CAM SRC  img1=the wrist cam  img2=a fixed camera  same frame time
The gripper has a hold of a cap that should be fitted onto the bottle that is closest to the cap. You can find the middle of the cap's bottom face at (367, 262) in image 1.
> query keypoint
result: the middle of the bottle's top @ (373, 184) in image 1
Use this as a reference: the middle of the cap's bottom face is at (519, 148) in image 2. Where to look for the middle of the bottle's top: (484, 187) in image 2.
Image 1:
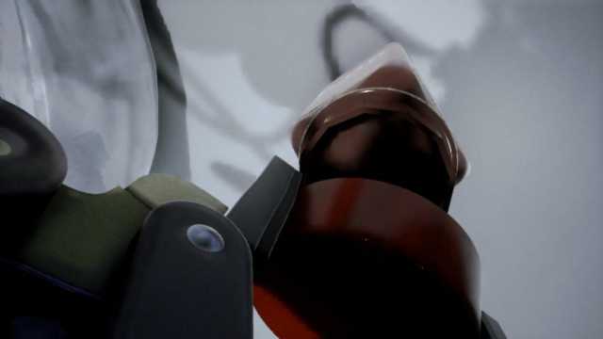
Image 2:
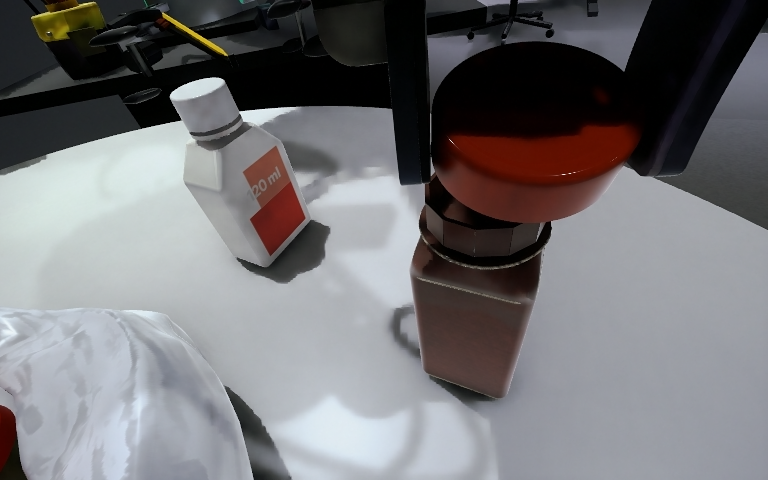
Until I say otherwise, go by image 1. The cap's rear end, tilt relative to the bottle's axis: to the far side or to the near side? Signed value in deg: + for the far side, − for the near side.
13.8
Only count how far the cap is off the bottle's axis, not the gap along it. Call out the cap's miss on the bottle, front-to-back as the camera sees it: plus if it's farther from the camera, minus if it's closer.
+10.4 mm
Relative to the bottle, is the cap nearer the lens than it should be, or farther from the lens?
Farther
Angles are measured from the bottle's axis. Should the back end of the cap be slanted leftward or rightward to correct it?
It should be slanted rightward.
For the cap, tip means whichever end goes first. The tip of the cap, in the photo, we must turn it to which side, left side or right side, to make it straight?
left
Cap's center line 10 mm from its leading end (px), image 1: (356, 300)
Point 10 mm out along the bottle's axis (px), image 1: (371, 201)
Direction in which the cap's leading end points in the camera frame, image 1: [0.34, -0.54, 0.77]
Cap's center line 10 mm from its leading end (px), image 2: (528, 116)
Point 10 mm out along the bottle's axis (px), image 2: (487, 159)
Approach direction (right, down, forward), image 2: [0.14, 0.70, 0.70]
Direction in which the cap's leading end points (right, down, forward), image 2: [0.15, 0.48, 0.87]
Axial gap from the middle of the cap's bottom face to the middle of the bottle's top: 18.0 mm
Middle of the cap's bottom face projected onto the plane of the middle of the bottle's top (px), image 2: (510, 203)
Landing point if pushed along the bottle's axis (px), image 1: (371, 222)
